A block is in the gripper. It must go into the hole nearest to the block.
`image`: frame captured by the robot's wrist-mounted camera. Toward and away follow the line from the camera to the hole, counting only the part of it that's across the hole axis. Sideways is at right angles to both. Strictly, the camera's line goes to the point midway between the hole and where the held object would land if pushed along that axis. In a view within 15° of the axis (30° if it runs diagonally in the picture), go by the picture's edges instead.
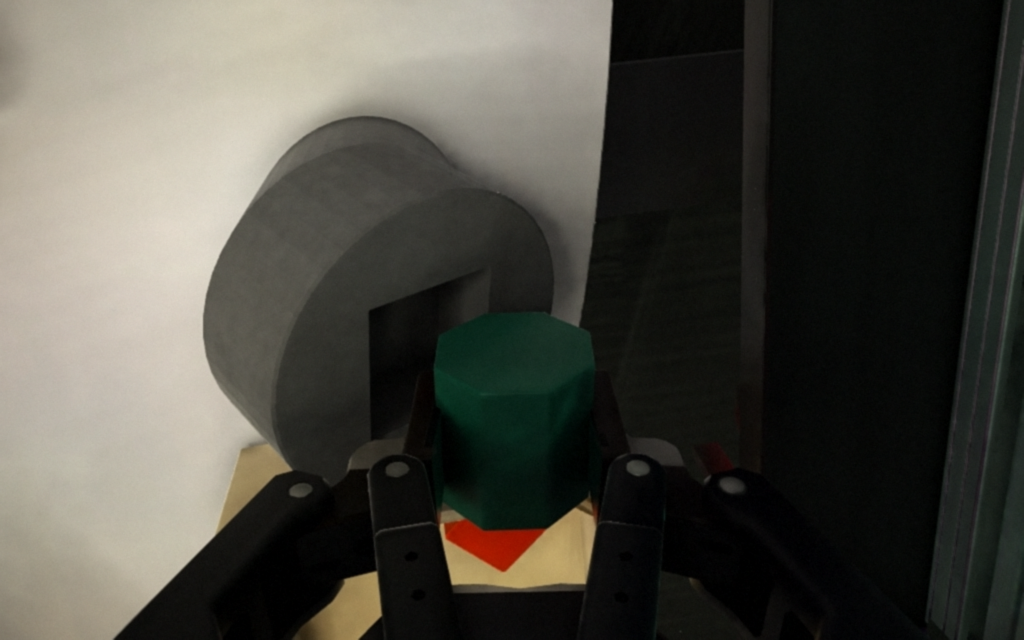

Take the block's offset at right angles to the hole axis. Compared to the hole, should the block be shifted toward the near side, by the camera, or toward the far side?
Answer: Toward the near side, 3.9 mm.
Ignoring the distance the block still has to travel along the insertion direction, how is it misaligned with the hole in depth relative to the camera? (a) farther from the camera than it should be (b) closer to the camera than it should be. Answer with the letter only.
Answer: a
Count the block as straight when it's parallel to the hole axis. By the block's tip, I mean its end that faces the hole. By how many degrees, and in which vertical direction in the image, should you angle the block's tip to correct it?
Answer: 7° up
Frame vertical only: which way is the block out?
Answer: Toward the bottom
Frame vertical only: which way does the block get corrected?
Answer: Toward the top
